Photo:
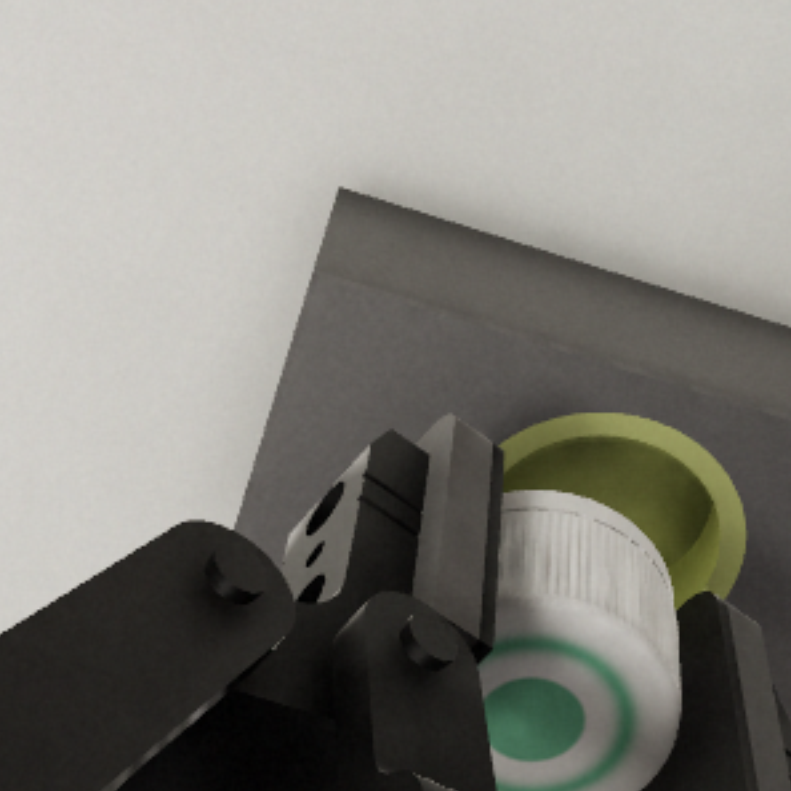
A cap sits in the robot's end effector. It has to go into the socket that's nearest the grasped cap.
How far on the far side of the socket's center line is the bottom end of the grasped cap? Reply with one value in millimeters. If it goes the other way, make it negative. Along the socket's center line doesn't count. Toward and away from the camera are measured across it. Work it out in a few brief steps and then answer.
Leading end at [536, 603], socket at [598, 540]
Gap along the axis ≈ 35.4 mm
Pushed straight in, it lands at [541, 439]
Its miss has a component of 101.3 px closer to the camera
Scale that way ≈ 6.52 px/mm
Offset = 101.3 / 6.52 = 15.5 mm
Answer: -15.5
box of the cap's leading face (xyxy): [401, 488, 672, 709]
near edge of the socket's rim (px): [599, 435]
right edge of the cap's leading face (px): [673, 603]
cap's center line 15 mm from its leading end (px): [533, 690]
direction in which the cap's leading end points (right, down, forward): [0.00, -0.45, 0.89]
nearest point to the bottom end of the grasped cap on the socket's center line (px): [603, 714]
